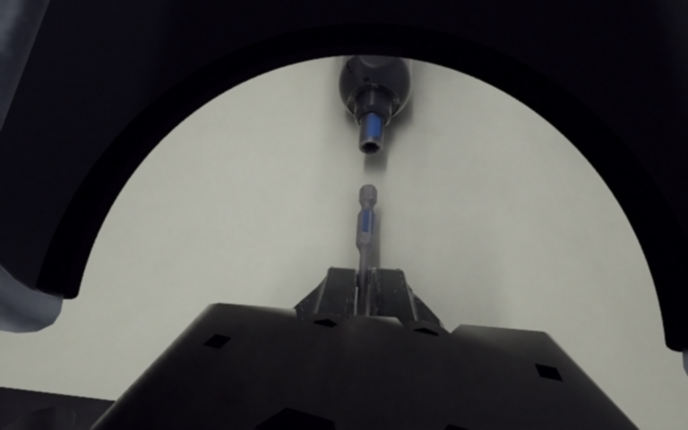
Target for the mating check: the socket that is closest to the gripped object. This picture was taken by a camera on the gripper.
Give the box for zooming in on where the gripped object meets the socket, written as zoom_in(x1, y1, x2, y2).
zoom_in(300, 100, 480, 280)
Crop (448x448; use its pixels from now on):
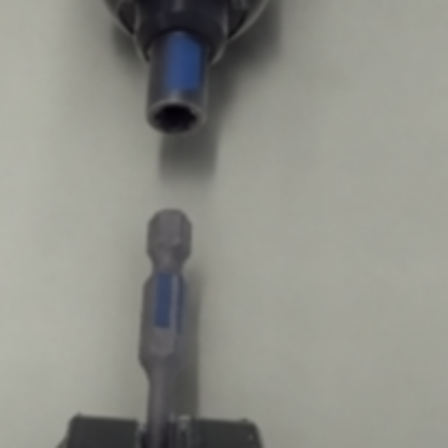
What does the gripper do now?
Swing the gripped object's back end 4.6° away from the viewer, pivoting on its leading end. Shift the gripped object 0.6 mm toward the viewer. Then guide it straight in.
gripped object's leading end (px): (170, 217)
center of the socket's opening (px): (175, 118)
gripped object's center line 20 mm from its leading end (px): (163, 328)
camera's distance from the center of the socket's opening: 14.2 cm
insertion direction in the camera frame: [0.09, -0.91, 0.41]
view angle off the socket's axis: 54.0°
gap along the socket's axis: 19.1 mm
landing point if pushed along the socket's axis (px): (176, 121)
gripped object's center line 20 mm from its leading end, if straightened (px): (163, 332)
